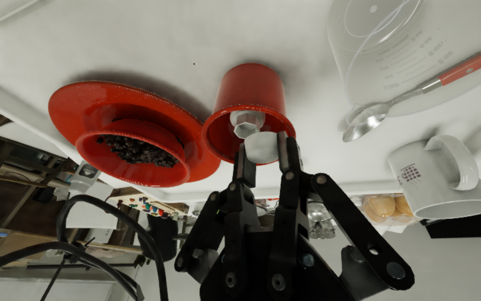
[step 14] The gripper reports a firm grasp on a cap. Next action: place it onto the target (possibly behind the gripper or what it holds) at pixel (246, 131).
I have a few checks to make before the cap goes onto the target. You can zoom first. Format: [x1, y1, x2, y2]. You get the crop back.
[200, 90, 310, 200]
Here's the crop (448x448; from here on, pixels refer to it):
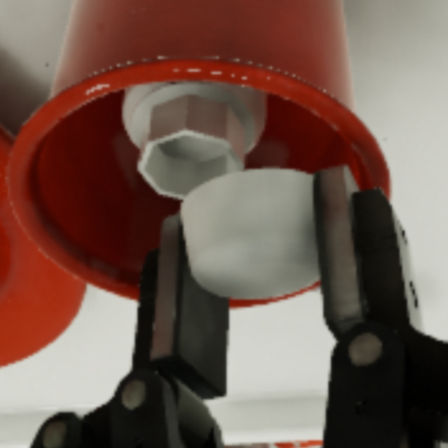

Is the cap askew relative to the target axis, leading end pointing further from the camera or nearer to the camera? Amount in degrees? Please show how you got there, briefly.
Leading end at x=254, y=206
10 mm back along its center line: x=259, y=248
If it were straight, that would be at x=254, y=243
The difference has a component of 5.8 px further from the camera
At about 2.82 px/mm, that's 5.8 / 2.82 = 2.1 mm
Its rear end leans asin(2.1 / 10) = 12° that way, so its leading end points nearer to the camera
So: 12° nearer

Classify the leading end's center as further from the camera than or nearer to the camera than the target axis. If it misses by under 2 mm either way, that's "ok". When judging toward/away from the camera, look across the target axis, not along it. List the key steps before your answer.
Leading end at x=254, y=206, target at x=191, y=168
Gap along the axis ≈ 20.9 mm
Pushed straight on, it lands at x=254, y=135
Its miss has a component of 34.5 px nearer to the camera
Scale that way ≈ 2.88 px/mm
Offset = 34.5 / 2.88 = 12.0 mm
So: nearer

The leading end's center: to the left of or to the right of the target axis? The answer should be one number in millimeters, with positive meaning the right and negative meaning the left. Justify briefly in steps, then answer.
Leading end at x=254, y=206, target at x=191, y=168
Gap along the axis ≈ 20.9 mm
Pushed straight on, it lands at x=254, y=135
Its miss has a component of 61.7 px to the right
Scale that way ≈ 4.18 px/mm
Offset = 61.7 / 4.18 = 14.8 mm
So: 14.8

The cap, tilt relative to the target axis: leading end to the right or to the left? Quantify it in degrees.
7° left

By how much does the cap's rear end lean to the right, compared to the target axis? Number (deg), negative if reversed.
7
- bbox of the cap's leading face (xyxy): [180, 168, 329, 237]
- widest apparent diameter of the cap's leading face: 150 px
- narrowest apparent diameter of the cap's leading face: 67 px
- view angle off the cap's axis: 64°
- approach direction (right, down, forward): [0.07, -0.81, 0.58]
